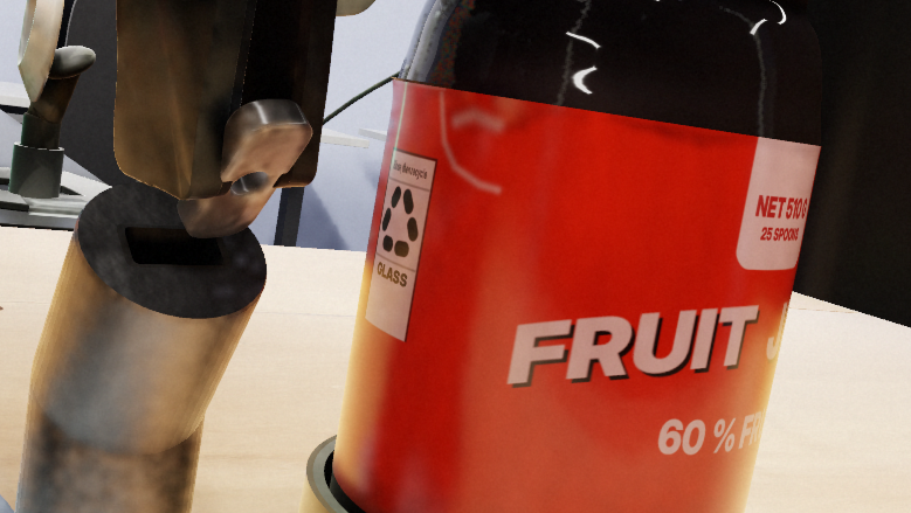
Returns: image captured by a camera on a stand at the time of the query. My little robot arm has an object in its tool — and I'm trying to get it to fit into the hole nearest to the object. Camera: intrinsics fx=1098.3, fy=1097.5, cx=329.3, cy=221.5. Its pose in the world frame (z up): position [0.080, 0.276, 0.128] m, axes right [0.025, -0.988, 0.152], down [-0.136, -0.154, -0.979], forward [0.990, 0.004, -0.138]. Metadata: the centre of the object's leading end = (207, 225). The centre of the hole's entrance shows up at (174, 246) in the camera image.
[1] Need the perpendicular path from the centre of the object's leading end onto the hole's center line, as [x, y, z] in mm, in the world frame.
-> [-4.1, 3.4, -1.3]

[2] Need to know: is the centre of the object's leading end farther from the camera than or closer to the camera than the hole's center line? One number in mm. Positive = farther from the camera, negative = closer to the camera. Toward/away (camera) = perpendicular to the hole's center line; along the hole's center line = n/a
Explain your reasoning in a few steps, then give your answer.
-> Leading end at (207, 225), hole at (174, 246)
Gap along the axis ≈ 2.4 mm
Pushed straight in, it lands at (202, 236)
Its miss has a component of 18.8 px farther from the camera
Scale that way ≈ 4.32 px/mm
Offset = 18.8 / 4.32 = 4.4 mm
Final answer: +4.4

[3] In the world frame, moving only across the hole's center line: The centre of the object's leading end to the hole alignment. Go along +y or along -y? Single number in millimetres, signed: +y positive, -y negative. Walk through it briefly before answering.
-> Move right ≈ -3.3 mm, along [0.08, -0.97, -0.24]
Move farther from the camera ≈ -4.4 mm, along [0.88, -0.04, 0.48]
y: -3.3 × -0.97 + -4.4 × -0.04 = 3.4 mm
Final answer: +3.4

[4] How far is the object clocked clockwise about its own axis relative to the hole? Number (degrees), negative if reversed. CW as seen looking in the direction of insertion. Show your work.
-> Across its leading end, its midline runs from (200, 212) to (213, 239)
Matched to the hole, that would run from (203, 212) to (210, 239)
So it's rolled about 12° counterclockwise
Final answer: -12

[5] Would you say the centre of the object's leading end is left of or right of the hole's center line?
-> Right

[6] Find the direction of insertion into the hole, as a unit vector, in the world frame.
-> [0.48, 0.25, -0.84]

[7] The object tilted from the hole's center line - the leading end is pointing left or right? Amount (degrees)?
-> 8° left

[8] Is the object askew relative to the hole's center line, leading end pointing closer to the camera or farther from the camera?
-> Farther

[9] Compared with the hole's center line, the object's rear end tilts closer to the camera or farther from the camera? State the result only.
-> Closer
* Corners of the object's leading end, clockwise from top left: (172, 214), (227, 209), (241, 236), (185, 242)
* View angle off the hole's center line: 50°
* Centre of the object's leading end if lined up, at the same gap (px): (179, 234)
